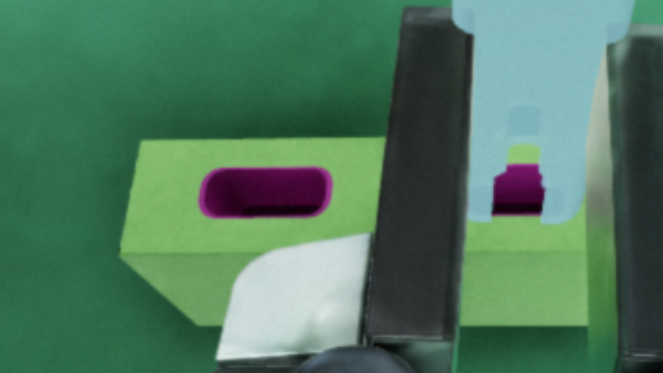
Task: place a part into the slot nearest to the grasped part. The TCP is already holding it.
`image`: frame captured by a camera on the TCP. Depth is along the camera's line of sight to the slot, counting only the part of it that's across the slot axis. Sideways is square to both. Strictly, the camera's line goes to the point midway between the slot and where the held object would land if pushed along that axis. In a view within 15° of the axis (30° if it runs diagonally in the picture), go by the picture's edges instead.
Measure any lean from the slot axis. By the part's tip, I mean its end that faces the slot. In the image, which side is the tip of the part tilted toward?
Left
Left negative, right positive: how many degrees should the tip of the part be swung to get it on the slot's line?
9°
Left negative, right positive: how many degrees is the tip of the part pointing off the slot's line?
-9°
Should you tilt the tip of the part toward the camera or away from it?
toward
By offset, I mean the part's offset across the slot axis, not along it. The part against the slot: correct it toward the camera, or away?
away
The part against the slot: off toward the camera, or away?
toward the camera
